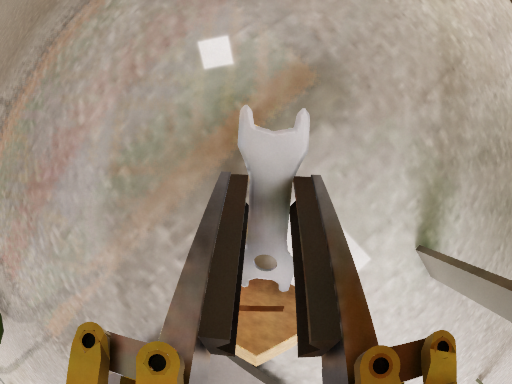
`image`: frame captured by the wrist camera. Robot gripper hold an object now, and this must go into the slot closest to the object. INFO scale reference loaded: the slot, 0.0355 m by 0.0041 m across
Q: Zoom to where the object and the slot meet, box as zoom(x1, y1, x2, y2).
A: zoom(130, 80, 430, 380)
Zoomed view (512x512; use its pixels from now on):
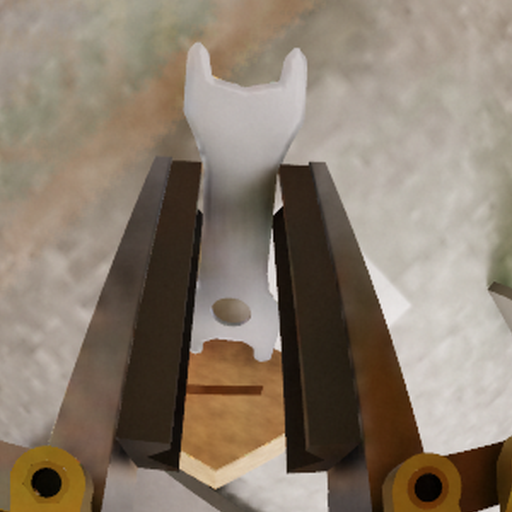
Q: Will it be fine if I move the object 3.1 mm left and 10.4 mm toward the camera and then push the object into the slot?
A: No. Tilt the object's tail end 8° toward the camera, pivoting on its leading end. Turn it 7° counterclockwise, as seen from its tail end. Then make that move, and push it straight in.
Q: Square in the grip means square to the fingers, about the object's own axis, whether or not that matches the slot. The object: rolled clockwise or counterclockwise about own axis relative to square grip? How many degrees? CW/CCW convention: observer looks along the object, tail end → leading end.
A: 6° clockwise
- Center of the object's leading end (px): x=227, y=356
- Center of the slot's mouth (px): x=217, y=390
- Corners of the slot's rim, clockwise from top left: x=170, y=383, x=264, y=385, x=264, y=395, x=169, y=393
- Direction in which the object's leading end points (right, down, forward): [-0.03, 0.89, 0.46]
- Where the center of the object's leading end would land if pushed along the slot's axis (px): x=227, y=366
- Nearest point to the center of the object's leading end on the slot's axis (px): x=218, y=380
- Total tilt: 8°
